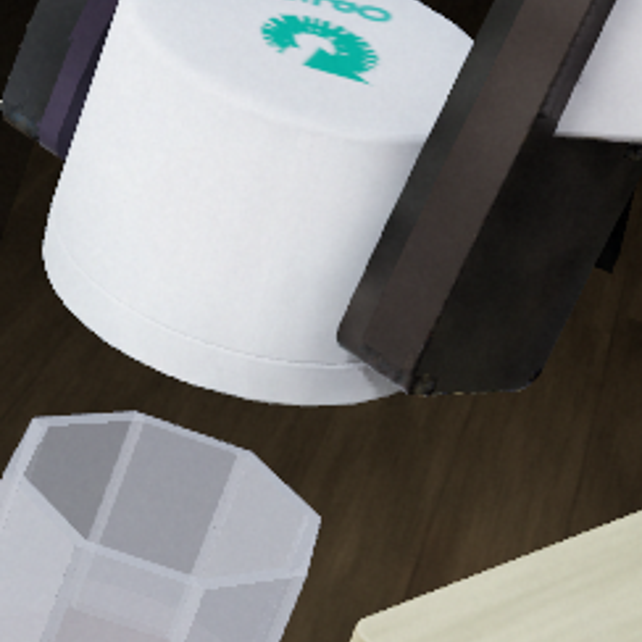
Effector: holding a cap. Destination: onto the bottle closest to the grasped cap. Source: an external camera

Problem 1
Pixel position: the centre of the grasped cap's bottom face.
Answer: (250,289)

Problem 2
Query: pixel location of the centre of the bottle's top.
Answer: (168,495)

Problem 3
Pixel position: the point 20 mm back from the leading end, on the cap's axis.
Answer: (310,74)

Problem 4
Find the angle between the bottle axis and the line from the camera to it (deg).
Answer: 62 degrees

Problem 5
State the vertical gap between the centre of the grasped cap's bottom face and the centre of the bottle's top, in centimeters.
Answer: 2.04 cm

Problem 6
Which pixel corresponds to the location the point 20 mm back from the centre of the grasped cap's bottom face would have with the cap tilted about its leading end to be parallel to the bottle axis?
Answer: (334,70)

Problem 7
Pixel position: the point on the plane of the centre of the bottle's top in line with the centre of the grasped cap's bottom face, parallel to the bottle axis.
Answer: (170,497)

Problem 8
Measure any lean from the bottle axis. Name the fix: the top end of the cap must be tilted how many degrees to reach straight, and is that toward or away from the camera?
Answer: 7 degrees away from the camera

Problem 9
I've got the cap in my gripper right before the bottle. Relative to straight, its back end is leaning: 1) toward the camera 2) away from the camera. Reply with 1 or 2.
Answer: 1
